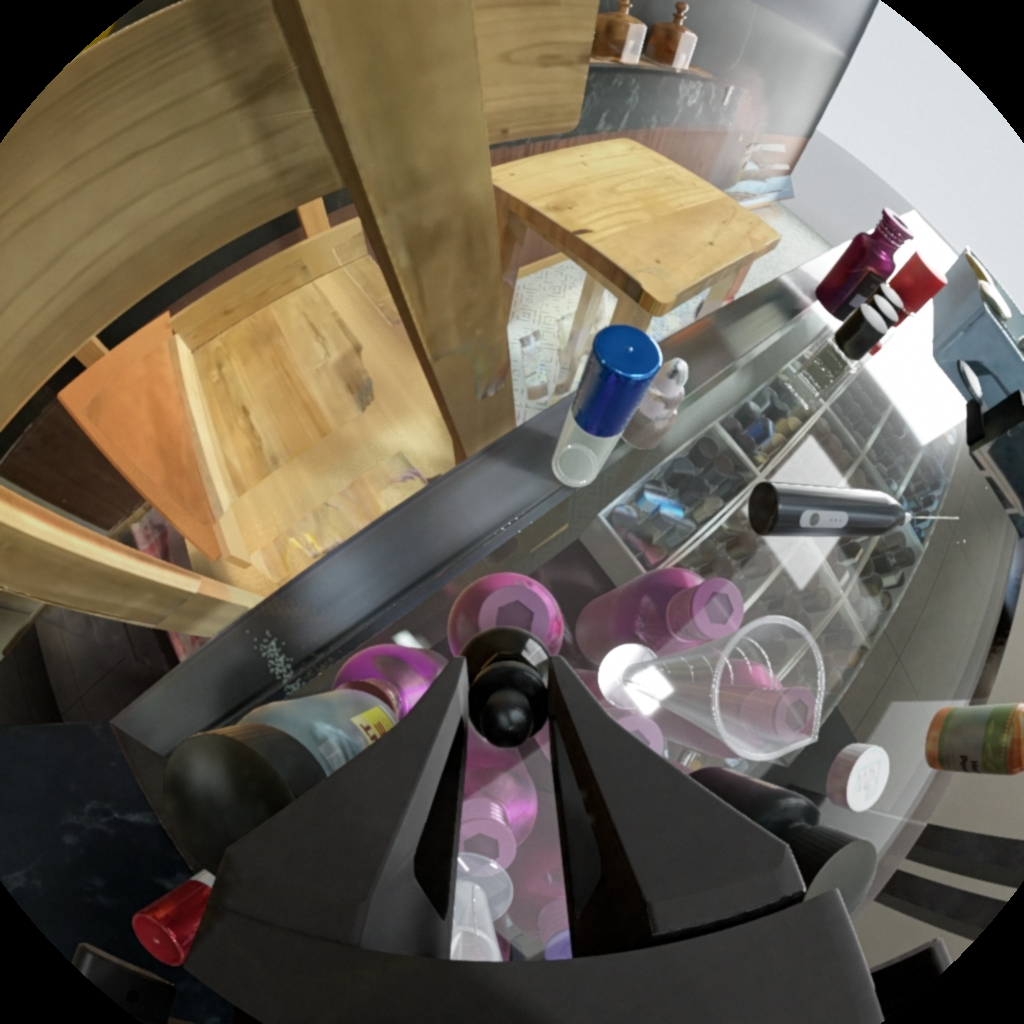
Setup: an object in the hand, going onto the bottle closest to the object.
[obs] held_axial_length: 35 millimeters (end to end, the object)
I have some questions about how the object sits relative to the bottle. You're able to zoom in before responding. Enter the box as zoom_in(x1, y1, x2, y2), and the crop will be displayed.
zoom_in(430, 650, 570, 790)
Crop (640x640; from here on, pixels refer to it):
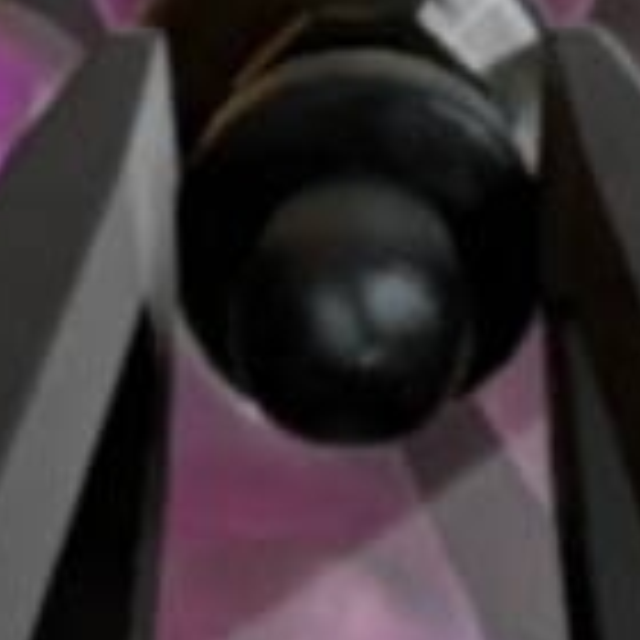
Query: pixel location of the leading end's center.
(359, 217)
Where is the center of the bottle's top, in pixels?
(363, 139)
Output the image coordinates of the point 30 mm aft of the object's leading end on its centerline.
(350, 340)
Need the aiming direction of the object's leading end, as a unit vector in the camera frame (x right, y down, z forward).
[0.01, 0.22, 0.98]
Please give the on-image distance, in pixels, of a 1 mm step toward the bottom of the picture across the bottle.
15.5
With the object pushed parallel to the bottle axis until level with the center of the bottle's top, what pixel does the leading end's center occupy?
(357, 215)
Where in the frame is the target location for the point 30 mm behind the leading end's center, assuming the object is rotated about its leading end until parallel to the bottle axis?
(395, 279)
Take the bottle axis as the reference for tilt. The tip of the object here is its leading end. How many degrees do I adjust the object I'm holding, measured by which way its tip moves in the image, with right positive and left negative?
-4°
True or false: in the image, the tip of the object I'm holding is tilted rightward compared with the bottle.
True
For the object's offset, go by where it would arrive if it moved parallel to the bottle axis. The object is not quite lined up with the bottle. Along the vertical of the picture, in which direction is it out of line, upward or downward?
Downward
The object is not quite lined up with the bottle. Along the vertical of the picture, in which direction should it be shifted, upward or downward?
Upward
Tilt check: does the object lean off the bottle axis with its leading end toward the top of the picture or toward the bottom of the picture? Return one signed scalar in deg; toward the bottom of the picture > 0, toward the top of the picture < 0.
-6
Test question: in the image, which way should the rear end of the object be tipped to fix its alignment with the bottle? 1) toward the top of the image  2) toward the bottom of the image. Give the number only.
1
